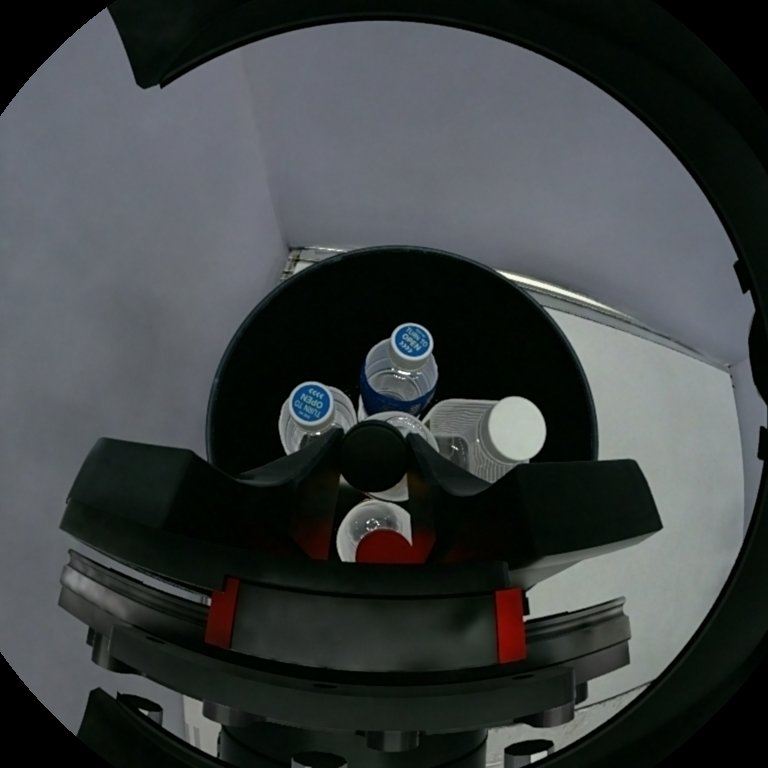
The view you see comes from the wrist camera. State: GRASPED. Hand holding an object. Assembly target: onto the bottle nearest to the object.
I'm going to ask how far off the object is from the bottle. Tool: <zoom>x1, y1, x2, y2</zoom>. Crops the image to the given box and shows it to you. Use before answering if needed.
<zoom>290, 380, 460, 550</zoom>
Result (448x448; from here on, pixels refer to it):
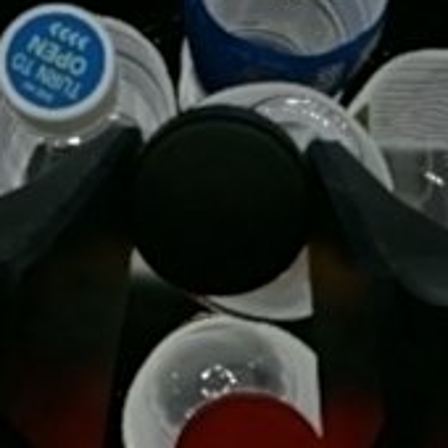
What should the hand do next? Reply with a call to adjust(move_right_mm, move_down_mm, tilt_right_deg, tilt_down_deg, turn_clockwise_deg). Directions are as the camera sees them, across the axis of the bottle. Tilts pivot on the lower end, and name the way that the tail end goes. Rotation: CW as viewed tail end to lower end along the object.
adjust(15.4, -10.1, 3, -22, 0)
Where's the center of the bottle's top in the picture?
(297,156)
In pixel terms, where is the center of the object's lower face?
(220,192)
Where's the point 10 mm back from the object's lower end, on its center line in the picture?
(218,208)
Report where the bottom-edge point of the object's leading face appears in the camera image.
(221,277)
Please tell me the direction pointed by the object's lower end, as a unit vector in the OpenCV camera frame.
[0.00, -0.04, 1.00]
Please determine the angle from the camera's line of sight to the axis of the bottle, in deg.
13°
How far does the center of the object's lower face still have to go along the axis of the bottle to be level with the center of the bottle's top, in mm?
Unclear from nearly end-on: about 14 to 31 mm. A side view would settle it.
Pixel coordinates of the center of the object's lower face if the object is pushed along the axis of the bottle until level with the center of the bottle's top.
(217,207)
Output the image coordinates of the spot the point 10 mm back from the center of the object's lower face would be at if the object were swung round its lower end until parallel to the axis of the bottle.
(222,183)
